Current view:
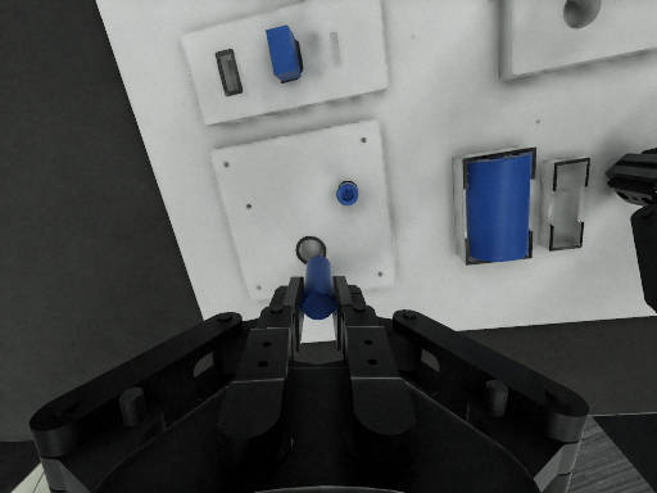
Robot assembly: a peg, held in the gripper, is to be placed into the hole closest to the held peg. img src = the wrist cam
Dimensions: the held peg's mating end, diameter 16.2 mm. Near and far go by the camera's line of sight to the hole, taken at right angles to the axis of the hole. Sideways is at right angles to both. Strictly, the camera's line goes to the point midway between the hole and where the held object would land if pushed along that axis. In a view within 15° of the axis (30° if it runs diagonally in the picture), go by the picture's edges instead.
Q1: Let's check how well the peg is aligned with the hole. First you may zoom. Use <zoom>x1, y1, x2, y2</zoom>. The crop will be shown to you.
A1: <zoom>240, 210, 370, 340</zoom>
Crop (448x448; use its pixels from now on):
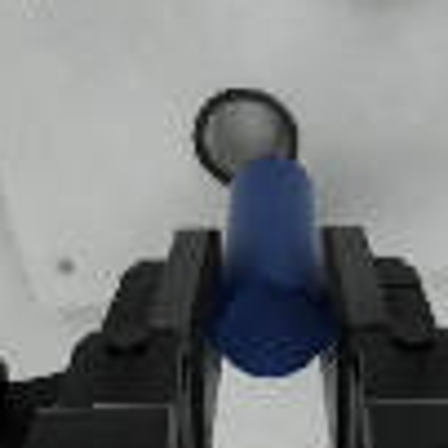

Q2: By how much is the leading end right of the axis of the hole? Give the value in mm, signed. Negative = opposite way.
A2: 8.7

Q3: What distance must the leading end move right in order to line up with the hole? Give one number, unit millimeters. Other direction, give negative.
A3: -8.7

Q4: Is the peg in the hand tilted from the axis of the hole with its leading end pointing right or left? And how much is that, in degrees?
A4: 7° left

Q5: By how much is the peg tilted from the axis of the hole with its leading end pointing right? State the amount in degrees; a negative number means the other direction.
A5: -7
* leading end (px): (272, 193)
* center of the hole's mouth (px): (246, 140)
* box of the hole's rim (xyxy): [204, 100, 287, 179]
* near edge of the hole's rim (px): (261, 103)
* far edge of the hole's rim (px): (231, 176)
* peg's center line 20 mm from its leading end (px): (271, 240)
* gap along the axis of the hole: 15.5 mm
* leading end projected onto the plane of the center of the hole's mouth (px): (282, 164)
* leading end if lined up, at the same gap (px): (232, 167)
